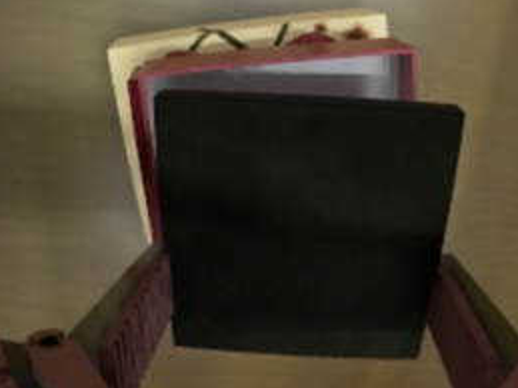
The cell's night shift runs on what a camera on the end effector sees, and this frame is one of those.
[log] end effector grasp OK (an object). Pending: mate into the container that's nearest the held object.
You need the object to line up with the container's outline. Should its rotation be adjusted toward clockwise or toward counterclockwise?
It should be adjusted toward counterclockwise.
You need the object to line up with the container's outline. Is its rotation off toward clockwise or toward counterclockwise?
It's off toward clockwise.
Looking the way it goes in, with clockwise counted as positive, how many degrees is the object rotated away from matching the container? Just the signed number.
+5.5
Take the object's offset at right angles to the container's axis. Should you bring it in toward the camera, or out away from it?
In toward the camera
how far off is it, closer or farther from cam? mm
farther, 3 mm
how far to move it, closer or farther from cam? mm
closer, 3 mm
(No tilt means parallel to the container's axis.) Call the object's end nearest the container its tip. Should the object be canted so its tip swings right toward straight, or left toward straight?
Left
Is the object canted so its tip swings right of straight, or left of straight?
Right
